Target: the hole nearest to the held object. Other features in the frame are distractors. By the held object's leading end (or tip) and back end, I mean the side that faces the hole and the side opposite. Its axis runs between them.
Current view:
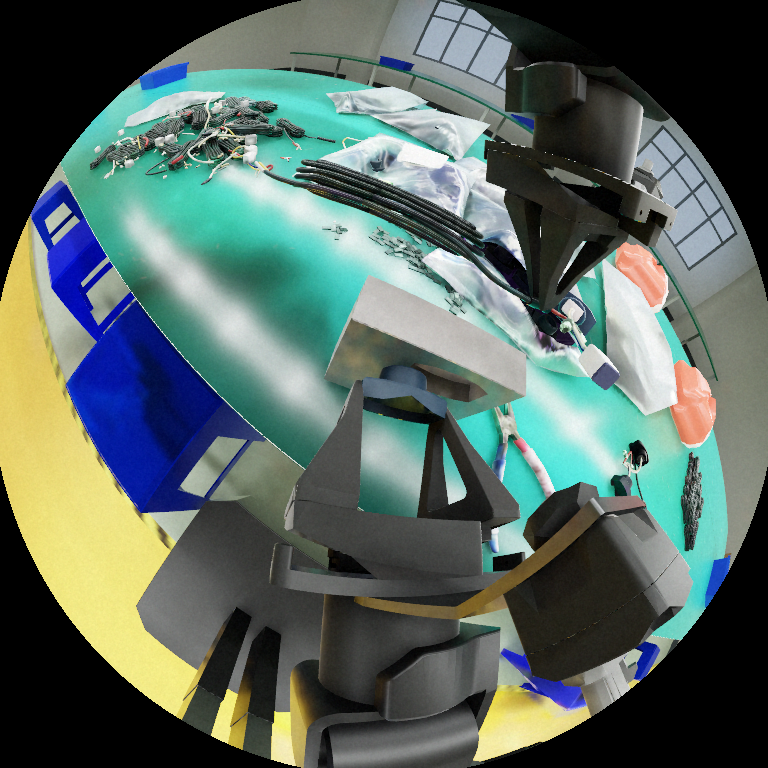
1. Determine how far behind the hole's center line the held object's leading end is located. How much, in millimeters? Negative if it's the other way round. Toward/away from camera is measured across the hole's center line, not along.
-13.7

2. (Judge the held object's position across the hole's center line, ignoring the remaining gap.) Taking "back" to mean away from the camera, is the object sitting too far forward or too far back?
too far forward

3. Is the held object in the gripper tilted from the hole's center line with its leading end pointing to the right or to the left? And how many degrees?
Left, 4°

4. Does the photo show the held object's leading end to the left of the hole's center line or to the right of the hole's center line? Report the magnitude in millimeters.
Left, 25.8 mm

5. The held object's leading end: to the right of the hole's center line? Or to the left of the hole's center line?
Left

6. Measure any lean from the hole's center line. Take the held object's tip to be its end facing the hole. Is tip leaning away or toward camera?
toward

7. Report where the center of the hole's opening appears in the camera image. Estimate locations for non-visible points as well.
[444, 384]

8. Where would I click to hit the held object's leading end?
[404, 374]

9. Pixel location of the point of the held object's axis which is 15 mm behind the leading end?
[400, 397]

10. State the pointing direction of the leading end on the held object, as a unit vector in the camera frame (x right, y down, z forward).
[0.16, -0.91, 0.37]

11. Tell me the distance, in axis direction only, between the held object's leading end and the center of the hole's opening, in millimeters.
4.6 mm

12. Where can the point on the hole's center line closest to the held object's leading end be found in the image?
[443, 391]

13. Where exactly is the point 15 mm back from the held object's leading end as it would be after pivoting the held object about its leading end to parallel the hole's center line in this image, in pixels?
[398, 397]

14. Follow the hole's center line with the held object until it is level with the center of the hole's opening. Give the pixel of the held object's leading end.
[405, 367]
